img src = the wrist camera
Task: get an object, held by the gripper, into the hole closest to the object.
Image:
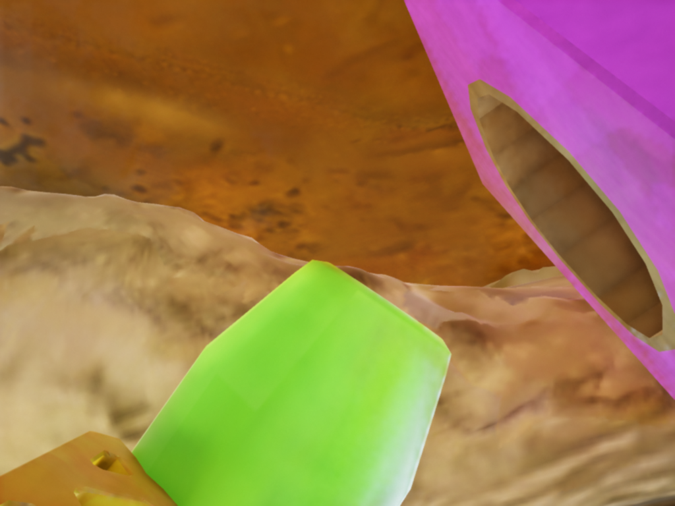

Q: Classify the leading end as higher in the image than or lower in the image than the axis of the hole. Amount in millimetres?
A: Higher, 4.4 mm

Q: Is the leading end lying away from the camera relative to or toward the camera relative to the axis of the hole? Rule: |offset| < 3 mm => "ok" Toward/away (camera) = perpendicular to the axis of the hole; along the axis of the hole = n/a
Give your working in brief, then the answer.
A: Leading end at (385, 300), hole at (562, 217)
Gap along the axis ≈ 26.4 mm
Pushed straight in, it lands at (540, 193)
Its miss has a component of 3.4 px away from the camera
Scale that way ≈ 1.61 px/mm
Offset = 3.4 / 1.61 = 2.1 mm
Final answer: ok

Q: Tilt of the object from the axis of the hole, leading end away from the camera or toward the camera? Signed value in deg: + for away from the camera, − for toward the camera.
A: 5

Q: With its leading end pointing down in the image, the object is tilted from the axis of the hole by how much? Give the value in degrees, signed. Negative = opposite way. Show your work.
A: Leading end at (385, 300)
30 mm back along its center line: (267, 476)
If it were straight, that would be at (219, 414)
The difference has a component of 77.2 px down in the image
At about 6.98 px/mm, that's 77.2 / 6.98 = 11.1 mm
Its back end leans asin(11.1 / 30) = 22° that way, so its leading end points up in the image
Final answer: -22
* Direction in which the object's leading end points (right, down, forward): [0.56, -0.83, 0.04]
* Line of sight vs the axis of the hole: 78°
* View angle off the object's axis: 89°
